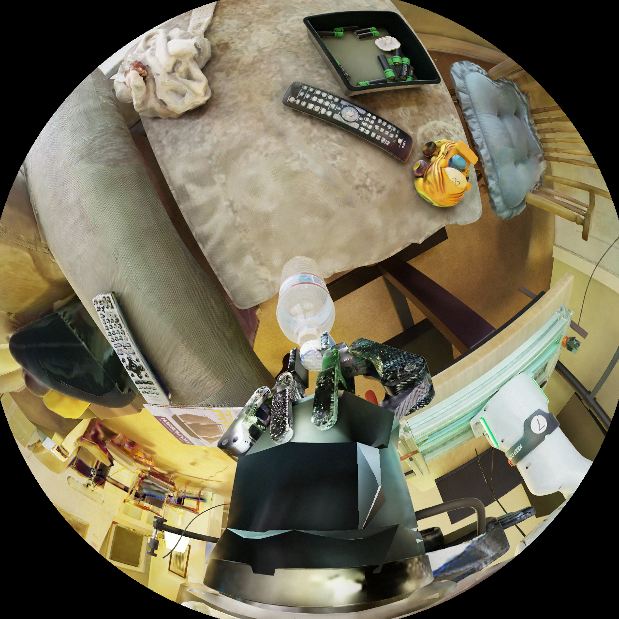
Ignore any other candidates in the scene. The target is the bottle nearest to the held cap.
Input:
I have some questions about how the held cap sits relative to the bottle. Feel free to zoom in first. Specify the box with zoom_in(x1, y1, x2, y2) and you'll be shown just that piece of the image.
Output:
zoom_in(280, 290, 380, 390)
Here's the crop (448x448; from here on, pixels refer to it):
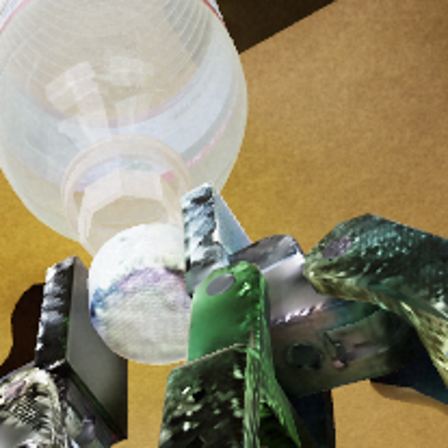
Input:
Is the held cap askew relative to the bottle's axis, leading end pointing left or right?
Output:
Right
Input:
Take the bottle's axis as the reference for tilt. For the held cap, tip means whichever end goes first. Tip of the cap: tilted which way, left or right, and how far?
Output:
2° to the right
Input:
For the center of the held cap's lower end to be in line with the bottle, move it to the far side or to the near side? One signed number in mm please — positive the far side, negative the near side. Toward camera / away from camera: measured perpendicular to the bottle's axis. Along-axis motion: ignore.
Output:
-3.8
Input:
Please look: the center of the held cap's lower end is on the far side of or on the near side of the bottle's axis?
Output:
Far side
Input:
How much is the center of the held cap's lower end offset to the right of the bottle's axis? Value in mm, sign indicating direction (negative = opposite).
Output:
3.6
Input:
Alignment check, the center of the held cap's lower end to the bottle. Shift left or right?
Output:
Left
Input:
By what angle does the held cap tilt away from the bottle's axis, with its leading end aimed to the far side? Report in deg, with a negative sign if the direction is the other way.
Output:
6
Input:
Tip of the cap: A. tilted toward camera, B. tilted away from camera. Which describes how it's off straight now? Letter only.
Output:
B
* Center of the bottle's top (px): [131, 232]
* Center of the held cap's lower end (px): [157, 281]
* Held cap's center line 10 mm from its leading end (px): [159, 311]
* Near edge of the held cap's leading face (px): [149, 222]
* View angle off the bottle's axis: 37 degrees
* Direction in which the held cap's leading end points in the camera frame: [-0.02, -0.39, 0.92]
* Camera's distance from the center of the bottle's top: 20.2 cm
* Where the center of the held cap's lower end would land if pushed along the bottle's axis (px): [151, 244]
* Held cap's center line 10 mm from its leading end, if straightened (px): [162, 315]
